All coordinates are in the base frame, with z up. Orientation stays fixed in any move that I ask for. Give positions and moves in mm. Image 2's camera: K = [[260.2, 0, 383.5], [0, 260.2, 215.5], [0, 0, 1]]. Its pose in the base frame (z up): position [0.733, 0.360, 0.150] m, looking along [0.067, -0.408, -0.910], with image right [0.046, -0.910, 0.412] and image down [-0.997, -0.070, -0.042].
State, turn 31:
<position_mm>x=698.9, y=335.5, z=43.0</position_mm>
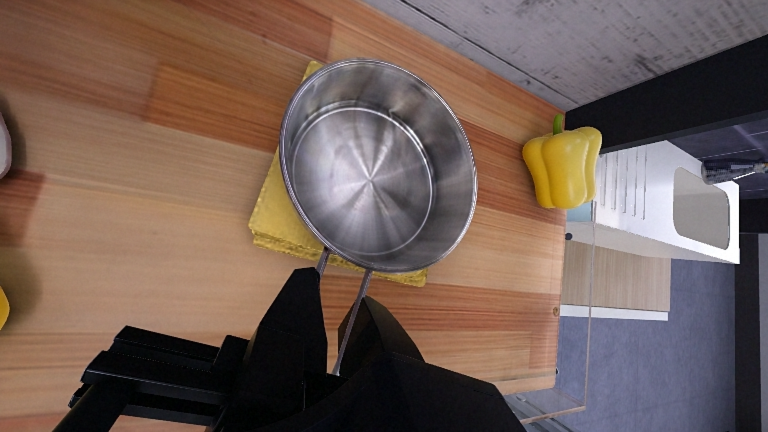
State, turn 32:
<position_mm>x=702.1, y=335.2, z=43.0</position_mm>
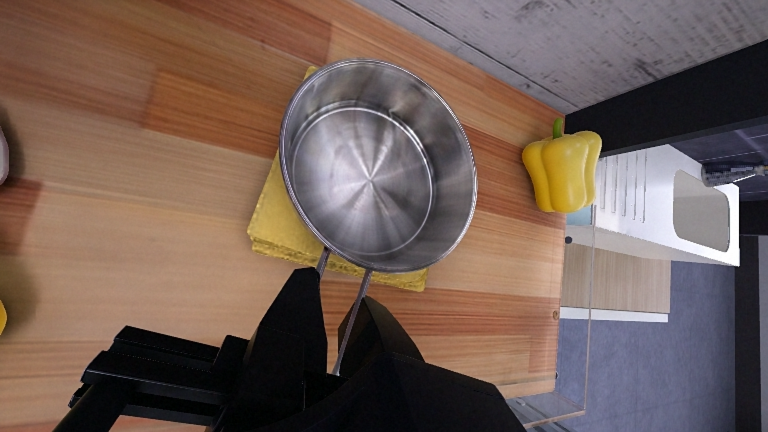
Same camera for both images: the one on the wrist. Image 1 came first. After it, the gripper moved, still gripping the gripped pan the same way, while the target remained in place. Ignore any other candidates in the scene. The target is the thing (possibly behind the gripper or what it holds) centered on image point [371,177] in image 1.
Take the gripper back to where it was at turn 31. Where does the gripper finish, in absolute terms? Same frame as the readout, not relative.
x=698.9, y=335.5, z=43.0

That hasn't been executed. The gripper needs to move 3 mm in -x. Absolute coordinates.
x=699.1, y=335.2, z=43.0
